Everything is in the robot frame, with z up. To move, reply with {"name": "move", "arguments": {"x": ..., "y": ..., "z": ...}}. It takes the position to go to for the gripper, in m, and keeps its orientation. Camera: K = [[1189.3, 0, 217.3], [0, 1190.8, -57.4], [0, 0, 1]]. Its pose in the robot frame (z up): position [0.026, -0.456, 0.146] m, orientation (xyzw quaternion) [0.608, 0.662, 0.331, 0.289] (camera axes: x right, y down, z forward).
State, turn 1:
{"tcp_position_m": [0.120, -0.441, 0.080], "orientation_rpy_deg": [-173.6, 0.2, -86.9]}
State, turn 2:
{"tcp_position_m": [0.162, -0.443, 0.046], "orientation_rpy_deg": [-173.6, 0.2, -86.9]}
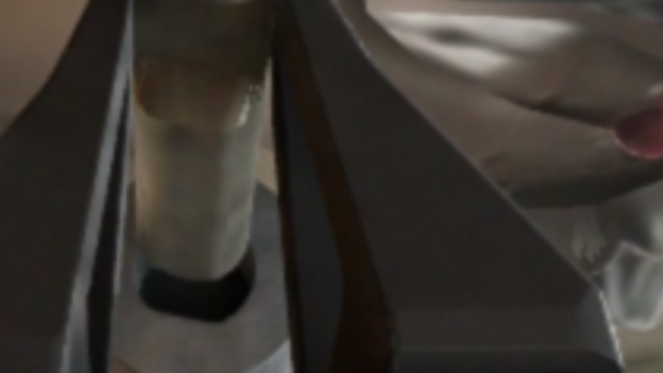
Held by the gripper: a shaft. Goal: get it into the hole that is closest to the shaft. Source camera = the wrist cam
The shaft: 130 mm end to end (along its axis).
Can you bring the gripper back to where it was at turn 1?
{"name": "move", "arguments": {"x": 0.120, "y": -0.441, "z": 0.080}}
